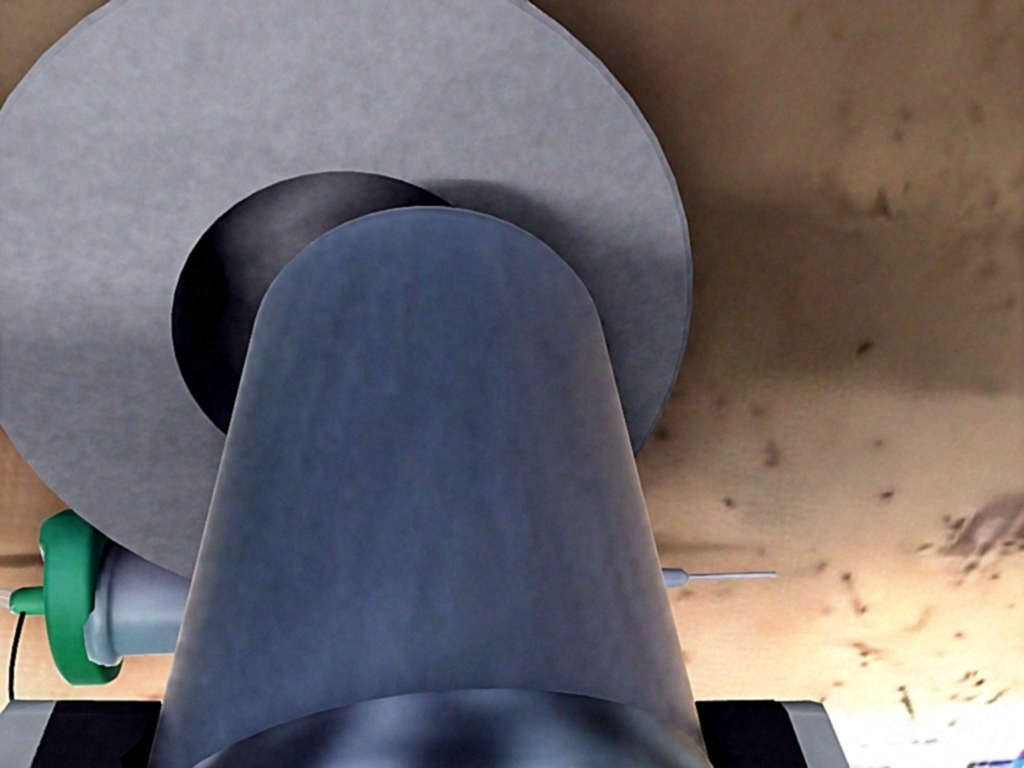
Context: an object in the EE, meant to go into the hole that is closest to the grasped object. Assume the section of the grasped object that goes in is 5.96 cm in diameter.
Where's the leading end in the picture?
(430, 349)
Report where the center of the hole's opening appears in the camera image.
(350, 338)
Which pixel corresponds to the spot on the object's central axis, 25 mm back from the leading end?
(431, 449)
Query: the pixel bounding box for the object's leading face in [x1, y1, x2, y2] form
[260, 201, 595, 465]
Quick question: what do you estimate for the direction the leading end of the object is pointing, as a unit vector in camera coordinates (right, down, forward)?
[-0.07, -0.65, 0.76]
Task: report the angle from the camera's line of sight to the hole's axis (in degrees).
26
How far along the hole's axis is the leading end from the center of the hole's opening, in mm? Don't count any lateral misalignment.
5.6 mm
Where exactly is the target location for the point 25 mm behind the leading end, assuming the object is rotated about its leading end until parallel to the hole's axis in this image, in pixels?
(443, 424)
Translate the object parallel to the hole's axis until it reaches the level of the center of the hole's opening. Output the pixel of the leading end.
(428, 334)
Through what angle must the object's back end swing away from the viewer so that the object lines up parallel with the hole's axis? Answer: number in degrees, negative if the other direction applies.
-11
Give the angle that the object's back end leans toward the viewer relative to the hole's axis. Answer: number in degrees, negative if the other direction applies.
-11
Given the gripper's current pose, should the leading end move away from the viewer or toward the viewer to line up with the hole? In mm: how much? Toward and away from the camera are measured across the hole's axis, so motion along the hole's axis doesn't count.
0.4 mm toward
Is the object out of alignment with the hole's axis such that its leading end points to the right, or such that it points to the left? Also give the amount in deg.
5 degrees right
